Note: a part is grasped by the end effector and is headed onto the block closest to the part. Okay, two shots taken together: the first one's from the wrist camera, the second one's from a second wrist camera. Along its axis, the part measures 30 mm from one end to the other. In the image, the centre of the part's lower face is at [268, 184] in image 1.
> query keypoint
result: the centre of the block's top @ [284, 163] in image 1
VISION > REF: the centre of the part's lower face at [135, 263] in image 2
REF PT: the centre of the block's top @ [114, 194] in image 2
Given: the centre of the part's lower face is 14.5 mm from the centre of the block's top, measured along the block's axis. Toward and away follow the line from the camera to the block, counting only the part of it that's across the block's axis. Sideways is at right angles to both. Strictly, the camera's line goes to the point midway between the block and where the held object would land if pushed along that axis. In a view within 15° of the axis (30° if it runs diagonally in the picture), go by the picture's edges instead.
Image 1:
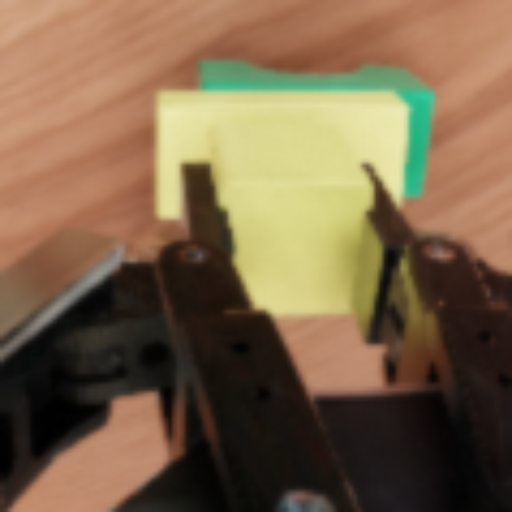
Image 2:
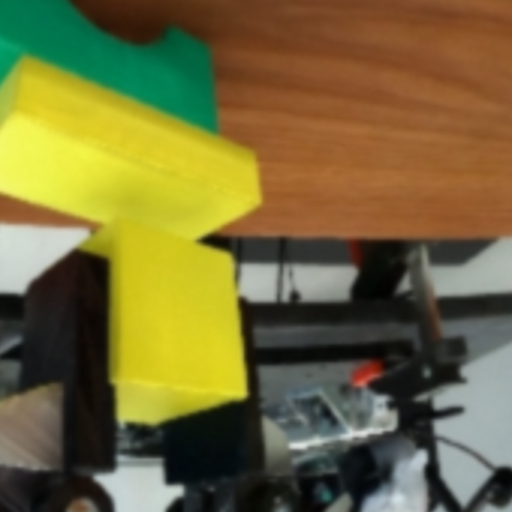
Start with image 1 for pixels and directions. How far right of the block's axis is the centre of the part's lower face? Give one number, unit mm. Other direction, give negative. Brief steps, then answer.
Leading end at [268, 184], block at [284, 163]
Gap along the axis ≈ 14.5 mm
Pushed straight on, it lands at [261, 163]
Its miss has a component of 21.1 px left
Scale that way ≈ 4.22 px/mm
Offset = 21.1 / 4.22 = 5.0 mm
Answer: -5.0

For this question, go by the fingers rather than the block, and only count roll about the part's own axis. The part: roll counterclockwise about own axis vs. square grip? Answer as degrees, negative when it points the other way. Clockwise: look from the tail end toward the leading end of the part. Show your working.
Across its leading end, its midline runs from [203, 184] to [333, 184]
Square in the fingers, that would run from [203, 184] to [333, 185]
So it's rolled about 0°
Answer: 0

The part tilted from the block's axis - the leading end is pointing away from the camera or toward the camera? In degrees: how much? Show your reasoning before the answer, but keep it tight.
If it were straight, the part would be seen about 22° from end-on
It's seen about 27° from end-on
Its tail end leans 27 - 22 = 5° away from the camera, so its leading end points toward the camera
Answer: toward, 5°
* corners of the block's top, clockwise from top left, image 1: [156, 103], [411, 104], [400, 218], [156, 220]
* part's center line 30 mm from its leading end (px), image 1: [290, 253]
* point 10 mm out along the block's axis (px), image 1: [290, 178]
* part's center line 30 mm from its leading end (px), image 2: [139, 406]
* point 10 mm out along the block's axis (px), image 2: [113, 237]
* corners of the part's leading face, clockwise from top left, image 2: [40, 271], [115, 212], [235, 253], [150, 301]
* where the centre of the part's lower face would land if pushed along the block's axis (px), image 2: [135, 202]

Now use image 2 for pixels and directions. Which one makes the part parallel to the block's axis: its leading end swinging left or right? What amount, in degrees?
right, 2°

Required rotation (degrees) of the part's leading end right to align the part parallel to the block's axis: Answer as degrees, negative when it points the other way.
2
